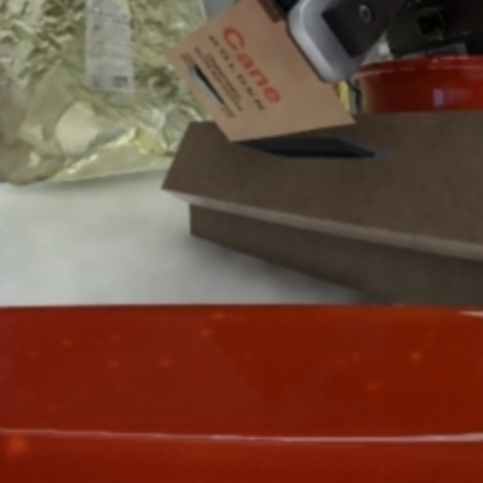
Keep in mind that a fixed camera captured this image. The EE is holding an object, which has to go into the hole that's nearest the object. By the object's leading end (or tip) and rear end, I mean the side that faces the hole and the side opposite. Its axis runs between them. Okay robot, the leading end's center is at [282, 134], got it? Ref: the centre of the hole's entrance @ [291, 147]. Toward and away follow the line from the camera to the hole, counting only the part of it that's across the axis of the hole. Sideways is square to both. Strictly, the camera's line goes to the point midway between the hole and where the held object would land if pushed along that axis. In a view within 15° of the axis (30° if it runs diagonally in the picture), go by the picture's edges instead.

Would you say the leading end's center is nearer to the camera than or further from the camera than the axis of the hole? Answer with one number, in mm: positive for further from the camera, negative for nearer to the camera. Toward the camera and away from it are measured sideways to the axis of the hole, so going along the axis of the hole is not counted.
-6.9
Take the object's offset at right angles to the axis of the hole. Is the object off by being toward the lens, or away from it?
Toward the lens, 6.9 mm.
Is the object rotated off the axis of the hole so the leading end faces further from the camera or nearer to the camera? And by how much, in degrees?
18.4 degrees nearer
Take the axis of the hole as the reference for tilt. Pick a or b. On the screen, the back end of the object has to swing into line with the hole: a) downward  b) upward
a
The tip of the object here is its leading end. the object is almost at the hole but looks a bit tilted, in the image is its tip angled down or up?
its tip is angled down.
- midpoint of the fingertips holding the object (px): [243, 76]
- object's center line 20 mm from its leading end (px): [245, 85]
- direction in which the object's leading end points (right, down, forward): [0.61, 0.75, 0.26]
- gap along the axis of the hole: 12.4 mm
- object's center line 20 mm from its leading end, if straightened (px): [239, 102]
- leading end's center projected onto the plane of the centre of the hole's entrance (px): [304, 151]
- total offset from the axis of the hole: 7.1 mm
